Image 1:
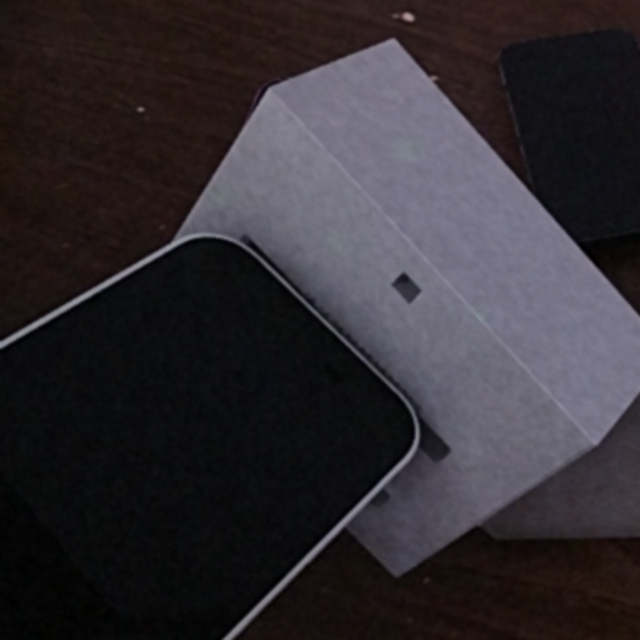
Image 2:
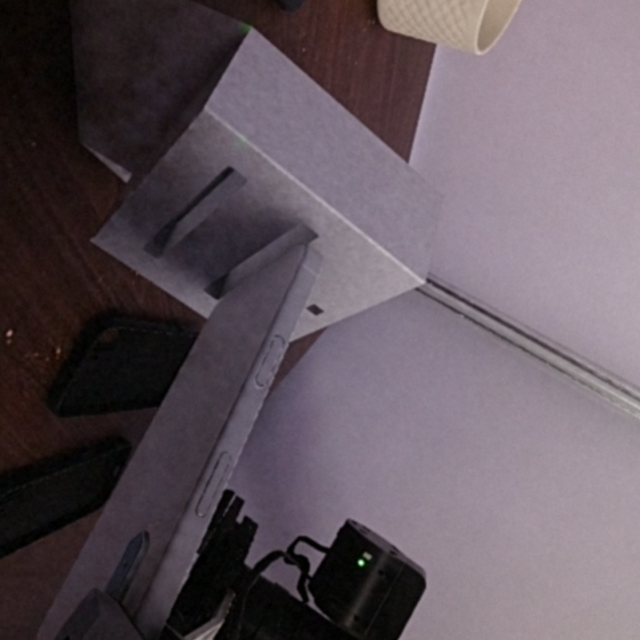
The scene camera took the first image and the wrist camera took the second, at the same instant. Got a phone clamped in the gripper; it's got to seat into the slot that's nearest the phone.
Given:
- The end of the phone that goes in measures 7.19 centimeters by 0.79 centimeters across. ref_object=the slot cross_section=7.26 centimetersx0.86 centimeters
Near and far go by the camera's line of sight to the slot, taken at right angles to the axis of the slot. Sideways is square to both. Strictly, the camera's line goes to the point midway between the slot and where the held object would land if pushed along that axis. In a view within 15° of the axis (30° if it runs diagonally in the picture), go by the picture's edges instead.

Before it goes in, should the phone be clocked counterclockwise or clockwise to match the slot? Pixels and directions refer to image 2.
clockwise

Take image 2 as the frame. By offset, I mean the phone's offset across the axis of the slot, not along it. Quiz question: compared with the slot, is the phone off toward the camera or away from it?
Toward it

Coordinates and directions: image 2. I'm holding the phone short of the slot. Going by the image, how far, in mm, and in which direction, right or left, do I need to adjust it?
6.5 mm, left

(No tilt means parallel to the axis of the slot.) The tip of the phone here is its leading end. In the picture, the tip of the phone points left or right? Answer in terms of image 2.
right

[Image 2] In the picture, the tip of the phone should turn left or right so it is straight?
left

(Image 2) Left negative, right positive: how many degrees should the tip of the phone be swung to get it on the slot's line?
-4°
